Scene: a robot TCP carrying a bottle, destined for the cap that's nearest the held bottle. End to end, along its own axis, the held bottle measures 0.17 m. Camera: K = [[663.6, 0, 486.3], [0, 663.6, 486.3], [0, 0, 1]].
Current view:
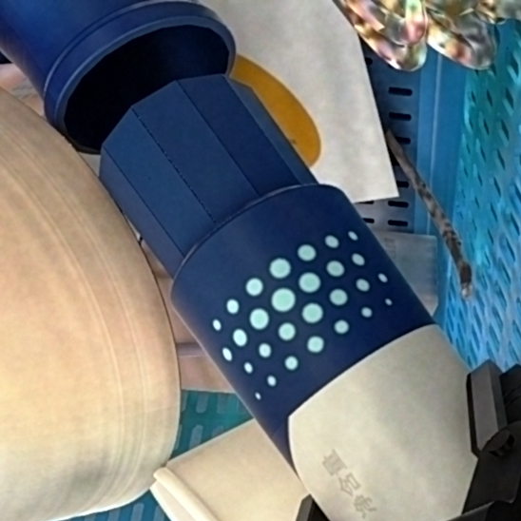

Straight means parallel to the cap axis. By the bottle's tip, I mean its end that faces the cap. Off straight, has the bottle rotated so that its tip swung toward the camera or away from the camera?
Away from the camera

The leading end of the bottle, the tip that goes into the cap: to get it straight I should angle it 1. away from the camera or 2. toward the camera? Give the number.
2

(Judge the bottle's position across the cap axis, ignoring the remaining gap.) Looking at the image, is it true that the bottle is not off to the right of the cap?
Yes

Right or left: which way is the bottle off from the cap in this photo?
It's off to the left.

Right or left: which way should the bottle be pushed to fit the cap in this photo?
It should be pushed to the right.

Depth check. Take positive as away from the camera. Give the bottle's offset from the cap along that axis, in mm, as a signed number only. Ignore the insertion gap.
-6.2

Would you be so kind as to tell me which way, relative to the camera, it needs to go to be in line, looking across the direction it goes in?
Away from the camera

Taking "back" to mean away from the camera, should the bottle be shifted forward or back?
back
